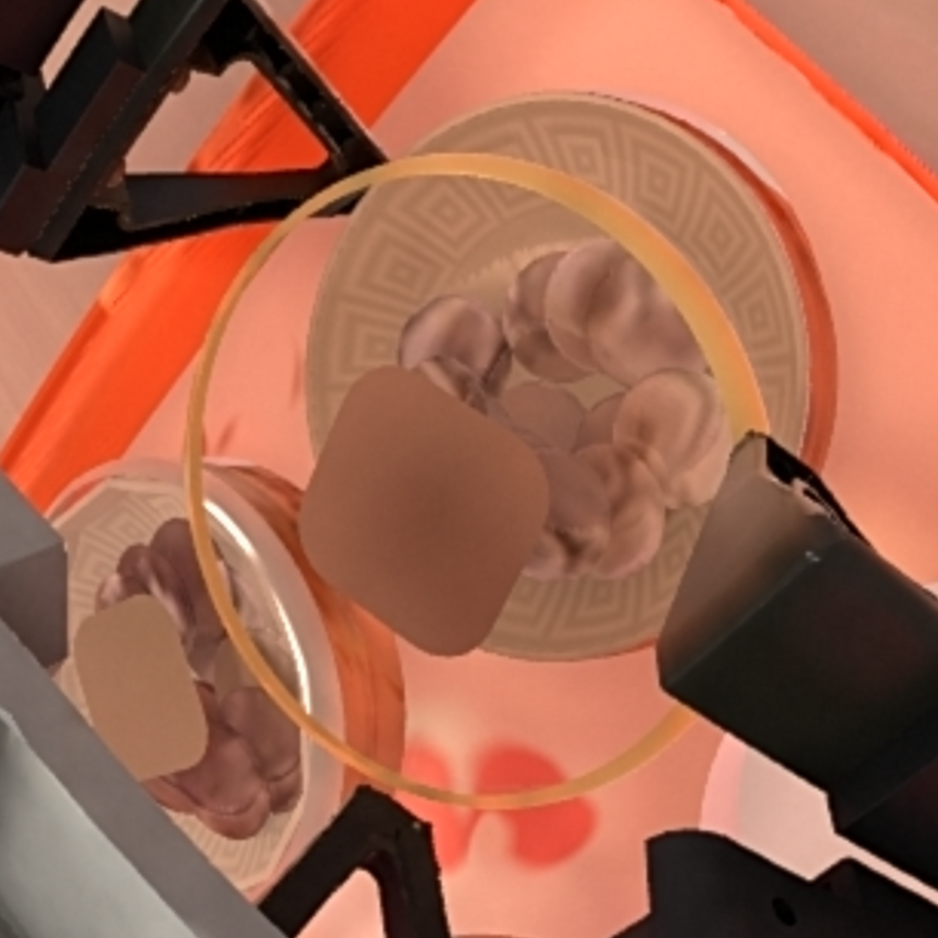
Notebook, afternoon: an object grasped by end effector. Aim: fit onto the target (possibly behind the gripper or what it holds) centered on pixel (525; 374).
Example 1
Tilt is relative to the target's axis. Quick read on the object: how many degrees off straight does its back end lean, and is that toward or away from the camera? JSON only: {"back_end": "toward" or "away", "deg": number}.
{"back_end": "toward", "deg": 4}
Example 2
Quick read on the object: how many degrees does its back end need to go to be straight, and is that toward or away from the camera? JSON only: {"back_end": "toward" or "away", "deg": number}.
{"back_end": "away", "deg": 4}
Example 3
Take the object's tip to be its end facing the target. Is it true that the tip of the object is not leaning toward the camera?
Yes
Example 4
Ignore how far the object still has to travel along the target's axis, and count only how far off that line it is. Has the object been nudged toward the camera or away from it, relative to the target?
Away from it
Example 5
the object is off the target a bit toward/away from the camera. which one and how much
away, 3 mm
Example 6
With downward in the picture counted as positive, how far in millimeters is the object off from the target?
+19 mm
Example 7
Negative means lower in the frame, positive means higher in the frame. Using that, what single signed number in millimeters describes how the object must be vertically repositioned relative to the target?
+19 mm
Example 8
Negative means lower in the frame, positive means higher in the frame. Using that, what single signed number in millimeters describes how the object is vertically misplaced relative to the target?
-19 mm
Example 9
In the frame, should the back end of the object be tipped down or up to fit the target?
up
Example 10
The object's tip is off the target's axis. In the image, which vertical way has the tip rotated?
Up
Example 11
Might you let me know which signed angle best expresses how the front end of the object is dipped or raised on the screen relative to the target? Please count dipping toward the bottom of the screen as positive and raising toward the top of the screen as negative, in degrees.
-4°
